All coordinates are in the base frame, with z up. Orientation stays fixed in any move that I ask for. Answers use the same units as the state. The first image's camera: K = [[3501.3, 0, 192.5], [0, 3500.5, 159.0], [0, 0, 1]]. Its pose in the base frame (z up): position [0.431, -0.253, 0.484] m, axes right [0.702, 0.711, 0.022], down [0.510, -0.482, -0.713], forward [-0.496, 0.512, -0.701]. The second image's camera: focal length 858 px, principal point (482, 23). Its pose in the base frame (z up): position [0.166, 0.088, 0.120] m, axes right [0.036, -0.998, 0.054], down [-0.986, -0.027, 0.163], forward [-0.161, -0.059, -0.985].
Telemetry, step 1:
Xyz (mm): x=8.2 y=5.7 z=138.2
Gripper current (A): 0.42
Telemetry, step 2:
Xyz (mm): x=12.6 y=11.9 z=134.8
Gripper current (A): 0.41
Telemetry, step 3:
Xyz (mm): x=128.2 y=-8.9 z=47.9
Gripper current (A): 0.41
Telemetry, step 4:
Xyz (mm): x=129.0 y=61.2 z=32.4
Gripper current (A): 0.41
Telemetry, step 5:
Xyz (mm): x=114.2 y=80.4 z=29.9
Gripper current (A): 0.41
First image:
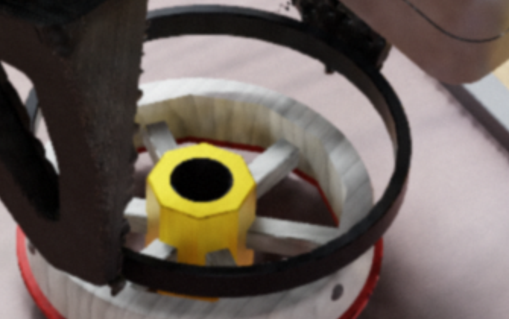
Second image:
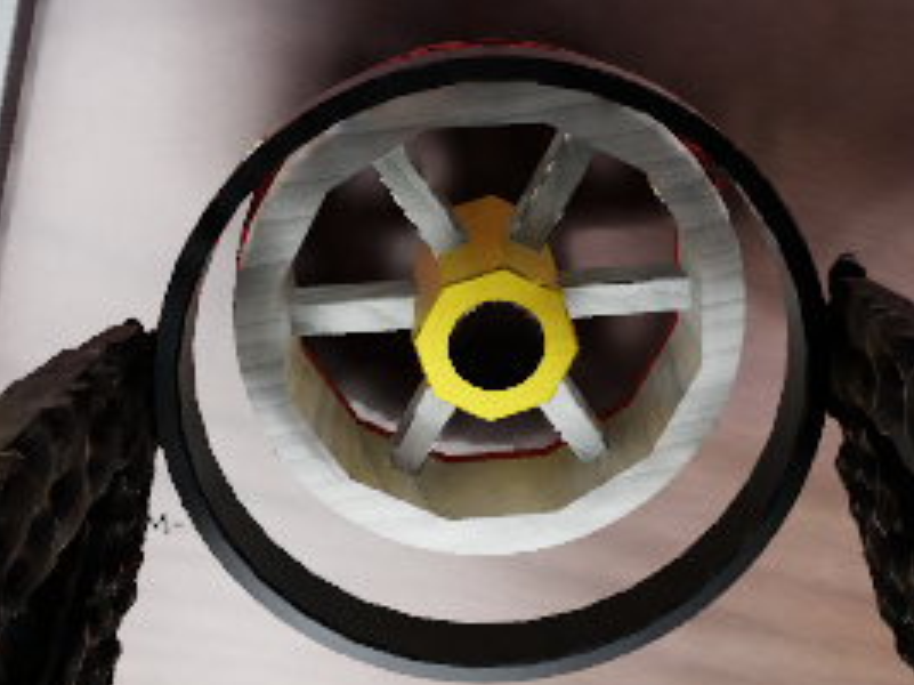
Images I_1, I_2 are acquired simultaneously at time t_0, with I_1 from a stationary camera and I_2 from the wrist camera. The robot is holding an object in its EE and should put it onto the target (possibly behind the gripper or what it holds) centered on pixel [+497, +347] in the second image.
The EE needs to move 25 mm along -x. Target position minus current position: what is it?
x=-25.0 y=0.0 z=0.0
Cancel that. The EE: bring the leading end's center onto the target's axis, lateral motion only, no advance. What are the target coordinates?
x=111.7 y=79.5 z=29.9
